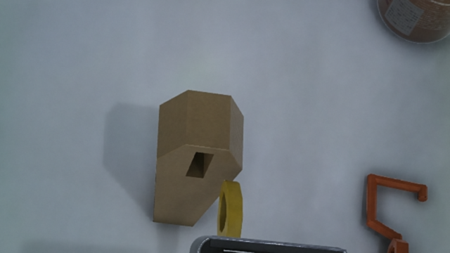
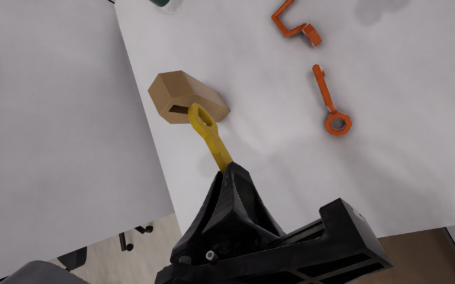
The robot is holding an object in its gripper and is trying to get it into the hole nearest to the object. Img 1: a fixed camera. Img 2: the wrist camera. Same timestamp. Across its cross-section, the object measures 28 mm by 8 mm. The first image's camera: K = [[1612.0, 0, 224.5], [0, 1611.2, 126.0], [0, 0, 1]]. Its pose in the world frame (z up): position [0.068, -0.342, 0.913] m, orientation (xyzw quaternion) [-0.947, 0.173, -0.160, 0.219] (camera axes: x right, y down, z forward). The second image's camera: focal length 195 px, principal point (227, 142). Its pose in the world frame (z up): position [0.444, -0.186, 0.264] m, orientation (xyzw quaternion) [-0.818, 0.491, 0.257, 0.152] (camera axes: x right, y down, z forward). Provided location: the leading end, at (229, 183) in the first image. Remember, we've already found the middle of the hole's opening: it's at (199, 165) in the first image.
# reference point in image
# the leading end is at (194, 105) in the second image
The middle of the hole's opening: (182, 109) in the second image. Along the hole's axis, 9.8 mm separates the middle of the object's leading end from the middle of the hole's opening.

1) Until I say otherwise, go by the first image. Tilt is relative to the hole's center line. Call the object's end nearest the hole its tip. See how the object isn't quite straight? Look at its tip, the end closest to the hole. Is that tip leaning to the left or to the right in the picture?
Left

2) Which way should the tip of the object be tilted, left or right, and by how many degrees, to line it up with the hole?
Right, 2 degrees

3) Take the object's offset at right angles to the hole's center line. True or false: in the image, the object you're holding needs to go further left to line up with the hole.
True

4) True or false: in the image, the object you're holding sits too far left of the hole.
False

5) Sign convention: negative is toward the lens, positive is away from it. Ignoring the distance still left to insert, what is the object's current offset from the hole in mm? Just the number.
2.0

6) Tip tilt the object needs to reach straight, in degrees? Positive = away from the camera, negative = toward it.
-3°
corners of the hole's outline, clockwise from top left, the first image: (196, 151), (214, 154), (203, 178), (185, 176)
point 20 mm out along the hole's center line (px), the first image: (198, 196)
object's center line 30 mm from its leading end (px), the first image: (229, 229)
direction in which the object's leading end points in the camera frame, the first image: [0.00, -0.84, 0.54]
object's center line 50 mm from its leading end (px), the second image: (215, 144)
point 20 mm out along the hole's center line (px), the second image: (189, 124)
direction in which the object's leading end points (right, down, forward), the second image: [-0.46, -0.80, 0.39]
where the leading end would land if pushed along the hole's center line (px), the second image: (190, 98)
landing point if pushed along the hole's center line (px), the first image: (230, 167)

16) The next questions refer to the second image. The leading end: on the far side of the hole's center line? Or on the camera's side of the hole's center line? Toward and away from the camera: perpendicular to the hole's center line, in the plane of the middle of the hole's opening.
camera's side
